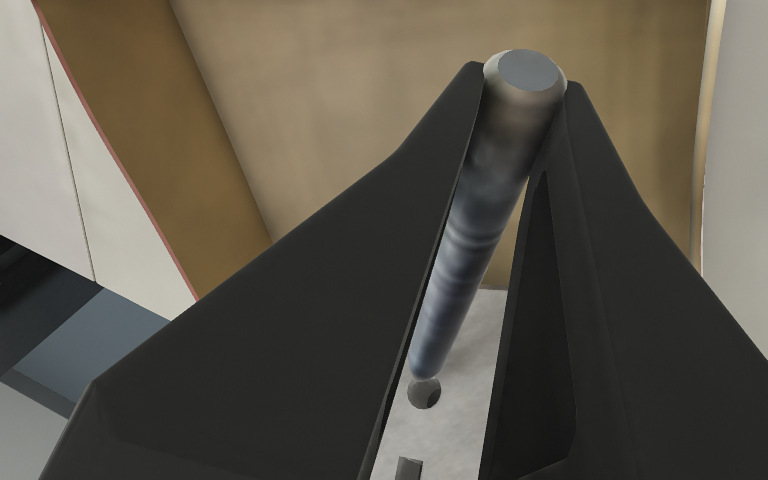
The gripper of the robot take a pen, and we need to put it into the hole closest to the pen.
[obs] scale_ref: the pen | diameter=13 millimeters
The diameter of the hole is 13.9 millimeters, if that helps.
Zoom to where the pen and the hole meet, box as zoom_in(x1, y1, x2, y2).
zoom_in(340, 260, 540, 460)
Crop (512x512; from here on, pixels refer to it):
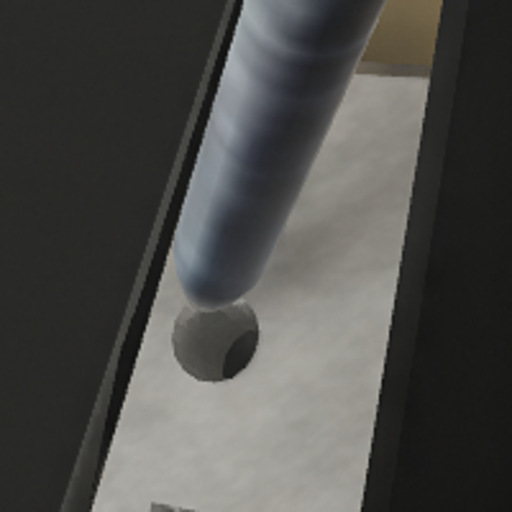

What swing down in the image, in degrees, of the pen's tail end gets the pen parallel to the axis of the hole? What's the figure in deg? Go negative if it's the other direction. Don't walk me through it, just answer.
1

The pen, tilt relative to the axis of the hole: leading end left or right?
left

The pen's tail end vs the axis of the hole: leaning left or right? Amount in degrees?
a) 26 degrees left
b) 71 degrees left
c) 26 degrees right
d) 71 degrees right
c

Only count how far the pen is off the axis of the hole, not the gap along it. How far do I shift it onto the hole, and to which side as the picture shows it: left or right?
2 mm to the left

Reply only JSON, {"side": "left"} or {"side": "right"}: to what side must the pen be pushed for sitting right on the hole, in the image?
{"side": "left"}

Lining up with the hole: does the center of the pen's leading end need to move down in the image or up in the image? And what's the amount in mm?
4 mm down
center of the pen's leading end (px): (206,291)
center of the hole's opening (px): (215,335)
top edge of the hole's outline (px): (213,289)
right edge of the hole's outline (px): (259,330)
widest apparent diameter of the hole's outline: 95 px
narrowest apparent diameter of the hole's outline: 85 px
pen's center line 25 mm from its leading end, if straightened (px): (143,241)
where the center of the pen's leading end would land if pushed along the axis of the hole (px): (225,306)
